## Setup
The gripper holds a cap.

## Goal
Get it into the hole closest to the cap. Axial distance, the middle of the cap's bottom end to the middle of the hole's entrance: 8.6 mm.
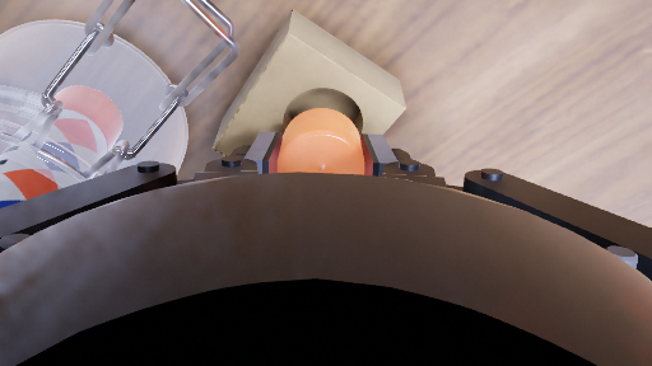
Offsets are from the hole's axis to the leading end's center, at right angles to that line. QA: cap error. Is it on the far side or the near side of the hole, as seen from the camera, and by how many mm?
Far side, 4 mm
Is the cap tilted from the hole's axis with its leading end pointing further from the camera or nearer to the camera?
further
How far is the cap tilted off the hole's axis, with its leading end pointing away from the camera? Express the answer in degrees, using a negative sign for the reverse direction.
15
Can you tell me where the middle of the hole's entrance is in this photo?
(323, 124)
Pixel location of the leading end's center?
(321, 146)
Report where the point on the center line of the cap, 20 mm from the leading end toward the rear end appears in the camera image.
(320, 167)
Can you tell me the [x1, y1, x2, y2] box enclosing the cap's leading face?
[282, 108, 361, 182]
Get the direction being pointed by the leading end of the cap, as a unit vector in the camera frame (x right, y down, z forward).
[0.00, -0.39, 0.92]
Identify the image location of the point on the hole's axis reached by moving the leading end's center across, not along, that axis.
(322, 137)
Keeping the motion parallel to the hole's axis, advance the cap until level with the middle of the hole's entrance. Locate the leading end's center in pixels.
(321, 133)
